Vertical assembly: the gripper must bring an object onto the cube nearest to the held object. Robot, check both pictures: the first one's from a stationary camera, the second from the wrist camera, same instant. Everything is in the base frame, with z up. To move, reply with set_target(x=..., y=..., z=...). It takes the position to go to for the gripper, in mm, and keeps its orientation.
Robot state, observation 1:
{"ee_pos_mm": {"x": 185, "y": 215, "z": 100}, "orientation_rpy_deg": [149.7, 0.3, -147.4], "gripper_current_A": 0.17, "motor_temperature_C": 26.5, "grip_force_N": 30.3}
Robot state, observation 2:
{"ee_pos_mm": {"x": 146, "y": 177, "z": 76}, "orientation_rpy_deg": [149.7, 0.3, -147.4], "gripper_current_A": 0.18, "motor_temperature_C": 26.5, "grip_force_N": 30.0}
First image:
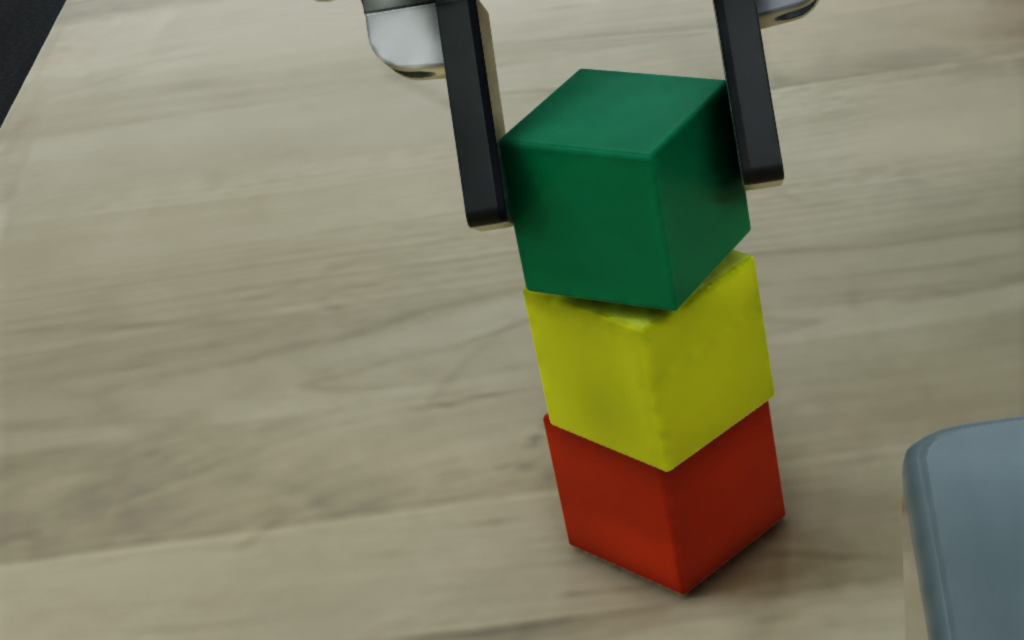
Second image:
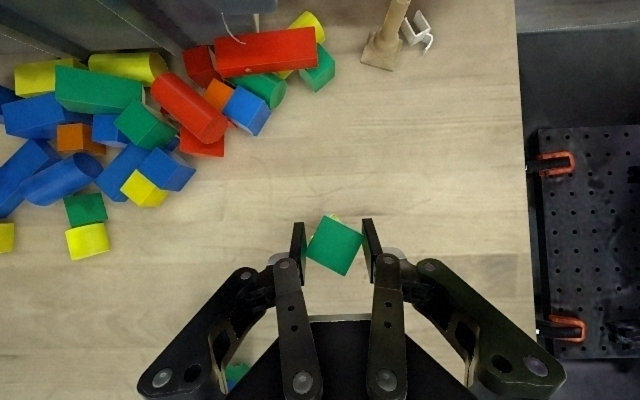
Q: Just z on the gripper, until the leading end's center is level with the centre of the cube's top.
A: set_target(x=146, y=177, z=73)
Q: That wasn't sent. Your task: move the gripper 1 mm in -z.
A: set_target(x=146, y=177, z=75)
